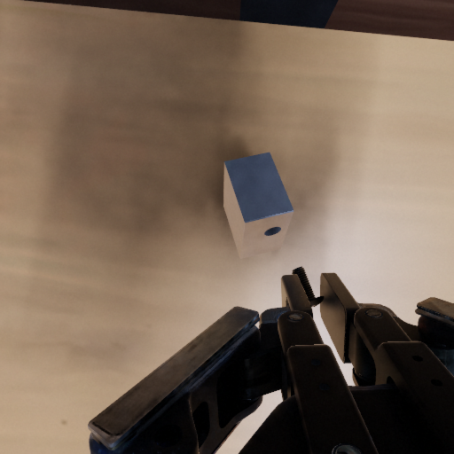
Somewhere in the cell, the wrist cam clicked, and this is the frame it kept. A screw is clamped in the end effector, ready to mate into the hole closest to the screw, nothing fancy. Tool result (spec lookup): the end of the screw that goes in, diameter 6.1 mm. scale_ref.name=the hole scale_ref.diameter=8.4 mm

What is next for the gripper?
Swing the screw's rear end 9° to the near side, pivoting on its leading end. Move the screw 4.5 mm left and 2.1 mm to the near side. Then push it straight in.

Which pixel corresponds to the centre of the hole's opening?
(272, 231)

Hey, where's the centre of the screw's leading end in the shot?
(297, 268)

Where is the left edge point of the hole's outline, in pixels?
(264, 234)

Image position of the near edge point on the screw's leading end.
(296, 267)

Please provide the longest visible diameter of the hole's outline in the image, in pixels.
18 px

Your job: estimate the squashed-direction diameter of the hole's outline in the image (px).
7 px

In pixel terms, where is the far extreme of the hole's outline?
(274, 234)

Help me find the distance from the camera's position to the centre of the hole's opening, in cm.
17.9 cm

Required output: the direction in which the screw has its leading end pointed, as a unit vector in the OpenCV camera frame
[-0.30, -0.90, 0.31]

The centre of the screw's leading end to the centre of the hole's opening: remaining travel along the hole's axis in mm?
20.8 mm

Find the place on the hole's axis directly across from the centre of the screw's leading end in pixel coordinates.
(287, 270)

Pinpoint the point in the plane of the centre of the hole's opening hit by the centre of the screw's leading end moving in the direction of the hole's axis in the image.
(282, 229)
